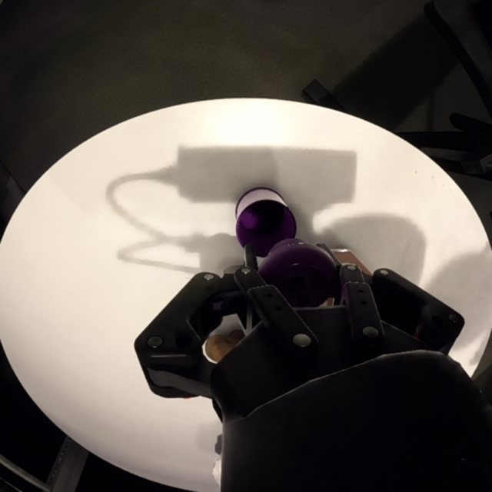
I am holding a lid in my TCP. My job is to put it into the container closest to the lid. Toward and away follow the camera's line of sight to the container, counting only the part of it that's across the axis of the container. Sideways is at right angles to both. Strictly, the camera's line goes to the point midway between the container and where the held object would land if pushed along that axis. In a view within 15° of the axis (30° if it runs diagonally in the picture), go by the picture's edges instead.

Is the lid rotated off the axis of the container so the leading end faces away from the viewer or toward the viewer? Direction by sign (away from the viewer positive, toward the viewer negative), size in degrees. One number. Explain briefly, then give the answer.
If it were straight, the lid would be seen about 26° from end-on
It's seen about 38° from end-on
Its back end leans 38 - 26 = 12° away from the viewer, so its leading end points toward the viewer
=> -12
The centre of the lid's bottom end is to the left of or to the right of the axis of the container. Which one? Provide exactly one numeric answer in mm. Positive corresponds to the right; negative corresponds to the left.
8.6
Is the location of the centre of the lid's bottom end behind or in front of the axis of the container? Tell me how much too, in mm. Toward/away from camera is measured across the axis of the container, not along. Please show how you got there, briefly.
Leading end at (290, 258), container at (266, 229)
Gap along the axis ≈ 26.3 mm
Pushed straight in, it lands at (284, 243)
Its miss has a component of 19.1 px away from the viewer
Scale that way ≈ 1.33 px/mm
Offset = 19.1 / 1.33 = 14.4 mm
=> 14.4 mm behind
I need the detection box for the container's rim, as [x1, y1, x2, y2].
[238, 201, 294, 255]
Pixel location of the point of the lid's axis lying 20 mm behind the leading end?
(296, 279)
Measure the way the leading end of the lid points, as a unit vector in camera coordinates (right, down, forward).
[-0.02, -0.55, 0.83]
